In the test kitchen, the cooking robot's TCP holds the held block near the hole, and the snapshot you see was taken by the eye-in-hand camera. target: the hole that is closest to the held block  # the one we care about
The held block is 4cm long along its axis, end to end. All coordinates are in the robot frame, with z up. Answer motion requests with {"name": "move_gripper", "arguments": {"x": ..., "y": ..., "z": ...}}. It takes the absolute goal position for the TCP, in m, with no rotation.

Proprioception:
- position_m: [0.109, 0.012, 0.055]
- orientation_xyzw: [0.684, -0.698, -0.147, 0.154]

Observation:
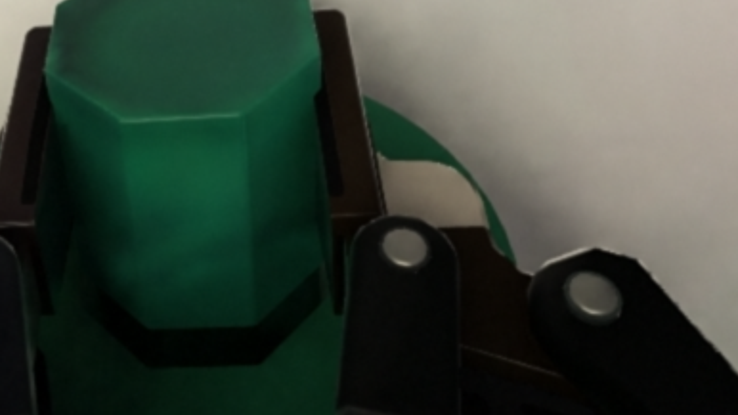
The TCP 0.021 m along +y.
{"name": "move_gripper", "arguments": {"x": 0.109, "y": 0.033, "z": 0.055}}
